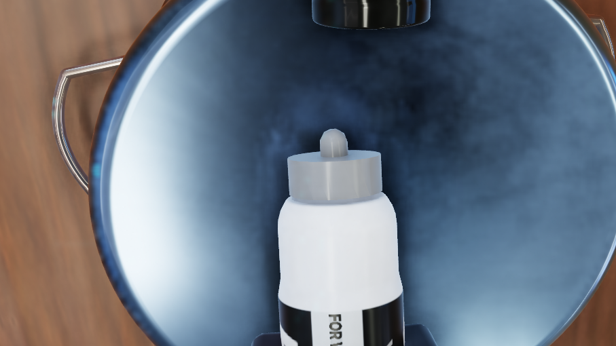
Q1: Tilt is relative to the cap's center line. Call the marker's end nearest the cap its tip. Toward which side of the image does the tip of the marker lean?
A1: Left

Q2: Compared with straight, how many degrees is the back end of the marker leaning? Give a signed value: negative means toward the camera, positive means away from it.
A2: -15°

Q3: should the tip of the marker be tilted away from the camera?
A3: no

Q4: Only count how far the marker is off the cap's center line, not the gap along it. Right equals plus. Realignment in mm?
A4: 5.4 mm

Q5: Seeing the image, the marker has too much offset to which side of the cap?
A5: The left

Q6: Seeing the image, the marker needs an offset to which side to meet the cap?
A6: The right

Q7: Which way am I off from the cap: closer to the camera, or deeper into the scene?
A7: Closer to the camera.

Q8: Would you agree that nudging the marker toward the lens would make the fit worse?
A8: Yes
